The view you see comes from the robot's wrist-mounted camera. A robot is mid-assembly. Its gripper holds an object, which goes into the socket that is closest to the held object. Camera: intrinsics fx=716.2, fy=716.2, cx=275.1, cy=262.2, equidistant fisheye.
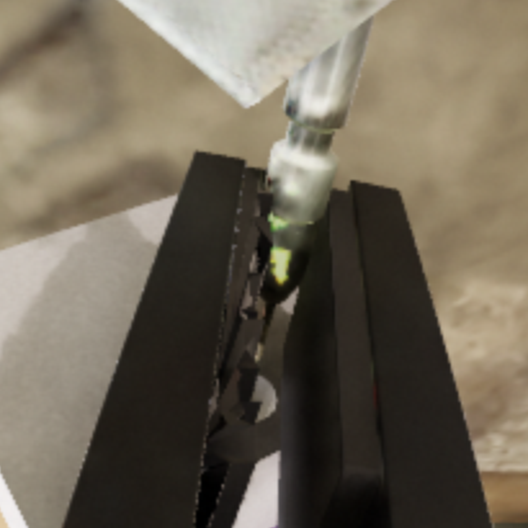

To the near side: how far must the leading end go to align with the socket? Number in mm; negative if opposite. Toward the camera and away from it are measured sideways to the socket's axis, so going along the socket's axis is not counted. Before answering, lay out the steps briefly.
Leading end at (256, 361), socket at (248, 396)
Gap along the axis ≈ 2.2 mm
Pushed straight in, it lands at (253, 370)
Its miss has a component of 26.4 px to the far side
Scale that way ≈ 5.74 px/mm
Offset = 26.4 / 5.74 = 4.6 mm
Final answer: 4.6
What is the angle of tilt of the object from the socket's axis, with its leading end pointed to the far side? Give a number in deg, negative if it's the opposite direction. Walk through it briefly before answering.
If it were straight, the object would be seen about 37° from end-on
It's seen about 49° from end-on
Its tail end leans 49 - 37 = 12° to the far side, so its leading end points to the near side
Final answer: -12
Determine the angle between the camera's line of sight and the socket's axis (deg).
34°
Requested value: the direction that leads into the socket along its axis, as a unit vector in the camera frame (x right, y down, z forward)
[-0.19, 0.68, 0.71]
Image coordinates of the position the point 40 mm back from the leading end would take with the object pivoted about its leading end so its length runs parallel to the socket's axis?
(323, 134)
